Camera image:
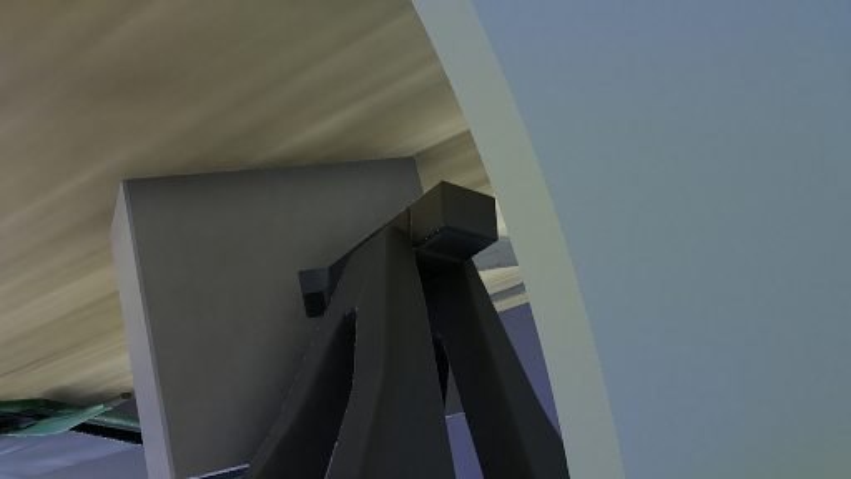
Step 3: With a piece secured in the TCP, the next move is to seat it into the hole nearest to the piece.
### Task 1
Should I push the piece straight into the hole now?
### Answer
No. Swing the piece's rear end 11° to the left and 8° toward the bottom of the picture, pivoting on its leading end. Turn it 17° anticlockwise, as seen from its rear end. Move the piece 2.9 mm to the left and 1.1 mm toward the top of the picture. Then push it straight in.
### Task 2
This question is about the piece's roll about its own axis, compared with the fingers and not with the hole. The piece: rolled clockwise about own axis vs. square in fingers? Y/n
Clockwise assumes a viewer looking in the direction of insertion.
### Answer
no
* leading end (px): [352, 291]
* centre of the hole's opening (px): [331, 290]
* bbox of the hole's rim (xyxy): [297, 263, 365, 318]
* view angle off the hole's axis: 23°
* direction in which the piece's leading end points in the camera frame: [-0.56, 0.39, 0.73]
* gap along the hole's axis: 4.3 mm
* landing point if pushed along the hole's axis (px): [345, 297]
